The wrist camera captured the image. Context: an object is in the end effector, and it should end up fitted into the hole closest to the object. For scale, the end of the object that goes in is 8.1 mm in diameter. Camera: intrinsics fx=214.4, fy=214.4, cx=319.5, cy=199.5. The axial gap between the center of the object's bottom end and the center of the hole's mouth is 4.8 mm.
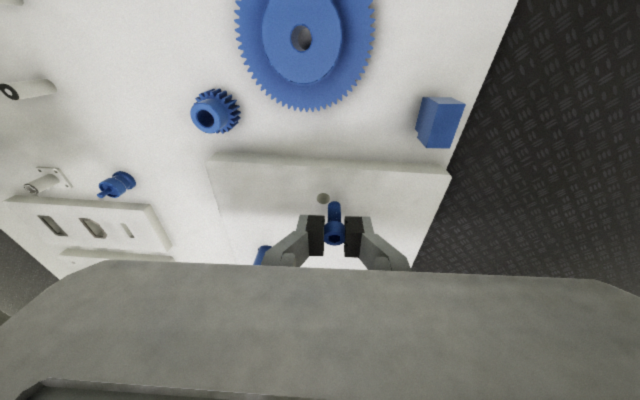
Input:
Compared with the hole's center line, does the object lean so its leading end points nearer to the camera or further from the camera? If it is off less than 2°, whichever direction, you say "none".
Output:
Nearer

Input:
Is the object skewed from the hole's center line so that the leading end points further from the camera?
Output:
No

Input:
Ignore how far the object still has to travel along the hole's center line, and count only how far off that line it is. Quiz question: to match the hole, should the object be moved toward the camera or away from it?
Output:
Toward it

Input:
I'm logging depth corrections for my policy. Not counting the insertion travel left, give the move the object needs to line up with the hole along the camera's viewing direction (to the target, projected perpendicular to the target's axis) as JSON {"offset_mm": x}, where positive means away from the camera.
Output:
{"offset_mm": -1.4}

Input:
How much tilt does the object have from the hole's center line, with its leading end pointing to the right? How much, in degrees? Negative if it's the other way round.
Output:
-1
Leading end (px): (334, 205)
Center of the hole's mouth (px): (323, 198)
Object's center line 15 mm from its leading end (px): (334, 222)
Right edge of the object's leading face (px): (340, 205)
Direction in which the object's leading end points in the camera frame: [0.05, -0.65, 0.76]
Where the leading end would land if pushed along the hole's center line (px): (334, 201)
